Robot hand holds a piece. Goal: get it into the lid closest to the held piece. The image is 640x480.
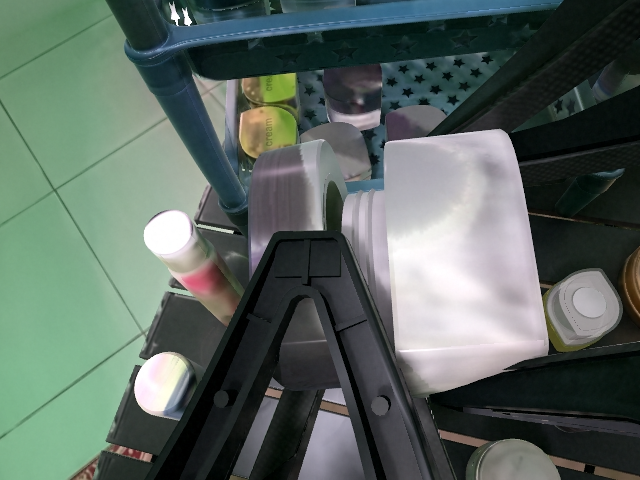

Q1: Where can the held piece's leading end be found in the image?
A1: (358, 272)

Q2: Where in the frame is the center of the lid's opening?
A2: (345, 262)

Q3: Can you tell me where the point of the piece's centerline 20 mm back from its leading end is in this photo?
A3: (449, 265)

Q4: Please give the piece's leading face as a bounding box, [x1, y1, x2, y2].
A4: [341, 194, 371, 353]

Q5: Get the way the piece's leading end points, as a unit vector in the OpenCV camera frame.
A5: [-0.97, 0.10, 0.23]

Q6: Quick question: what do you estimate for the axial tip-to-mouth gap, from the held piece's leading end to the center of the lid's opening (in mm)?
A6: 3

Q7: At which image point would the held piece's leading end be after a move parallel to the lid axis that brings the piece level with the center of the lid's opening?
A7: (346, 274)

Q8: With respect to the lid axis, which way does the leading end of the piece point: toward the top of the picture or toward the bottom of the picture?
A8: Up

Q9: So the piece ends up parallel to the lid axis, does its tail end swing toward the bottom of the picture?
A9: No

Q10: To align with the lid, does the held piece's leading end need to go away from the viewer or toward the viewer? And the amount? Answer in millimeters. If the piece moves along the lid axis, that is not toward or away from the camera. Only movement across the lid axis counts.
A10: 1 mm away

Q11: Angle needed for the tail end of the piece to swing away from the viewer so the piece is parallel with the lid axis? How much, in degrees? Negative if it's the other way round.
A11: +2

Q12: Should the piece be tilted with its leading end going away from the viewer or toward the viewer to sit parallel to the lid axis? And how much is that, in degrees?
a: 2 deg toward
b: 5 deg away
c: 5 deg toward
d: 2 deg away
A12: a
